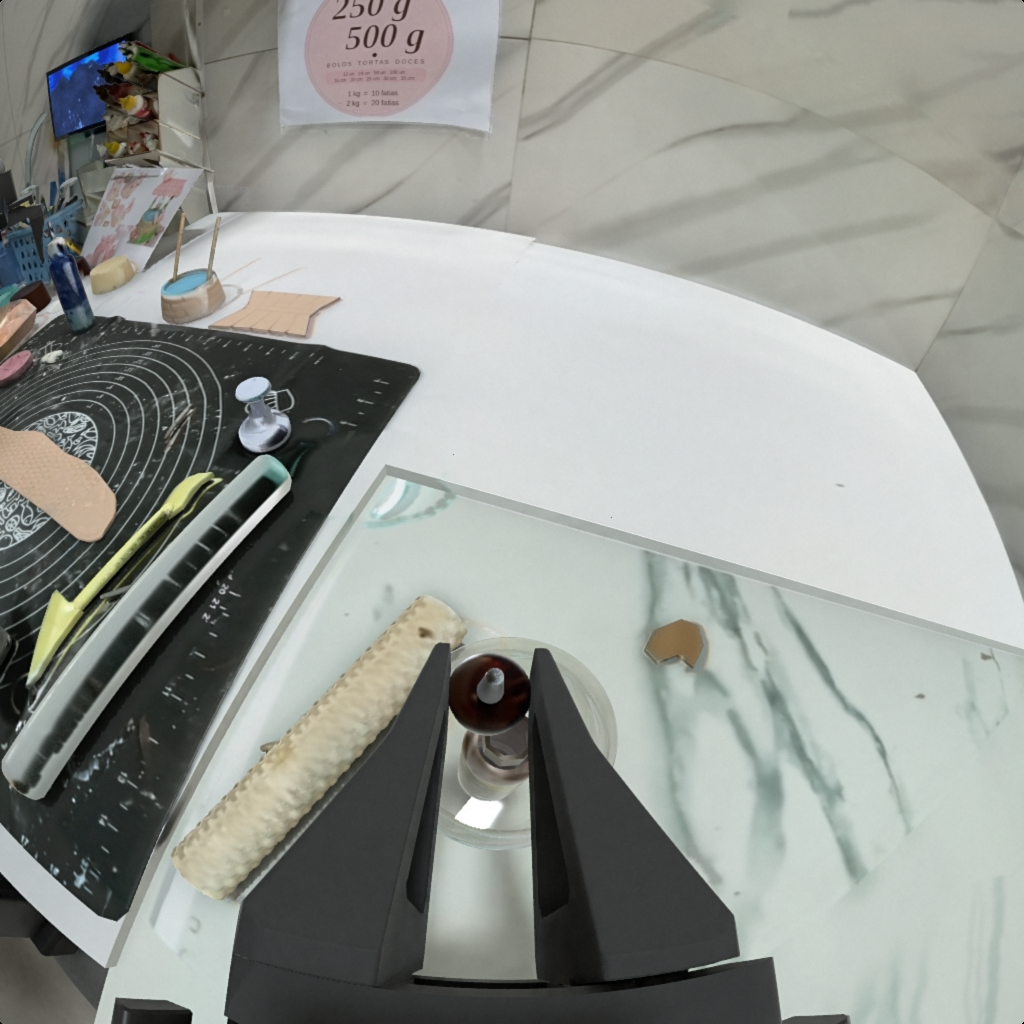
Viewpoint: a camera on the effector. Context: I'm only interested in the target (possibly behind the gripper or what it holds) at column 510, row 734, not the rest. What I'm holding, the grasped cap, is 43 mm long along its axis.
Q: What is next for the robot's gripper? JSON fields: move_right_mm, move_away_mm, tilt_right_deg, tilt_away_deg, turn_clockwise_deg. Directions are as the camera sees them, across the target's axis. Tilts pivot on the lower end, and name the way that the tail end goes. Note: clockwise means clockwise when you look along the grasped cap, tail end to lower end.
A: {"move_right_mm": 9.4, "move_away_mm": -4.5, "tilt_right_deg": -2, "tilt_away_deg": 12, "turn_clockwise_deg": 0}
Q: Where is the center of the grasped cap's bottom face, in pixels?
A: [487, 698]
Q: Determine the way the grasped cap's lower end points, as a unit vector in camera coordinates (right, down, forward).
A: [-0.08, 0.46, 0.89]
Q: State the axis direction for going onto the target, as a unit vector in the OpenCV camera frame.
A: [-0.11, 0.63, 0.77]
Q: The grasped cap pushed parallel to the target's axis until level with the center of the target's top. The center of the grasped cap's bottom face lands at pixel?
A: [484, 710]
